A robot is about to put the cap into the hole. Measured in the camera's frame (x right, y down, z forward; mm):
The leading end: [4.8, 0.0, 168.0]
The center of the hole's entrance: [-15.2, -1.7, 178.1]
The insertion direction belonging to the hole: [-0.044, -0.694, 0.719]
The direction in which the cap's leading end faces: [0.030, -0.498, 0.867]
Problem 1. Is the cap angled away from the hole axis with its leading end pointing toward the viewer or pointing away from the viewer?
away
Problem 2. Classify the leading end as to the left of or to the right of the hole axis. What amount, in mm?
19.7 mm right
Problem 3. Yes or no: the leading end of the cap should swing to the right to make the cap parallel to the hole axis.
no
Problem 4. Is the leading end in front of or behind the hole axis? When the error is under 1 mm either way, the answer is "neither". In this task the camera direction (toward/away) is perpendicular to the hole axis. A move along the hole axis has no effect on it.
in front
